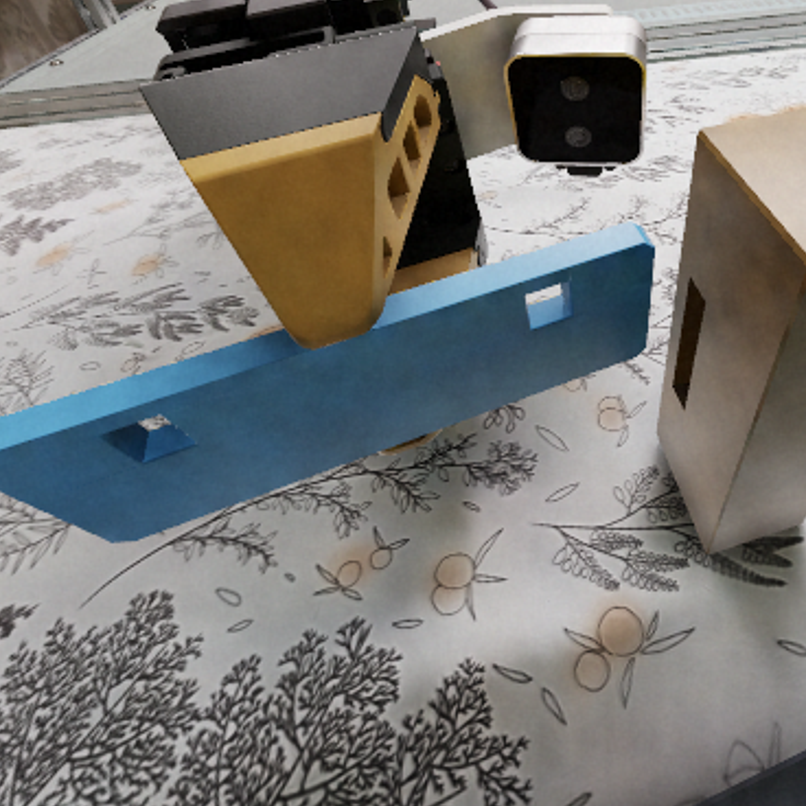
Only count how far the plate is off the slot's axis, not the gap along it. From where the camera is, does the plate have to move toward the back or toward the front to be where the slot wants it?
back
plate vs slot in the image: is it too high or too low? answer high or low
high
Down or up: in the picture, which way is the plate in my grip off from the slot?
up
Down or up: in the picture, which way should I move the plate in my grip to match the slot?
down
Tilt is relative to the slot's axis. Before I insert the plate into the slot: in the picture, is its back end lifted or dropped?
Dropped
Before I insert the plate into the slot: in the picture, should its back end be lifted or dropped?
Lifted
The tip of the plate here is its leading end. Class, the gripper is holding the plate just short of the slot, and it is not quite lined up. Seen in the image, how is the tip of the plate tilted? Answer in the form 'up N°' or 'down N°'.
up 5°
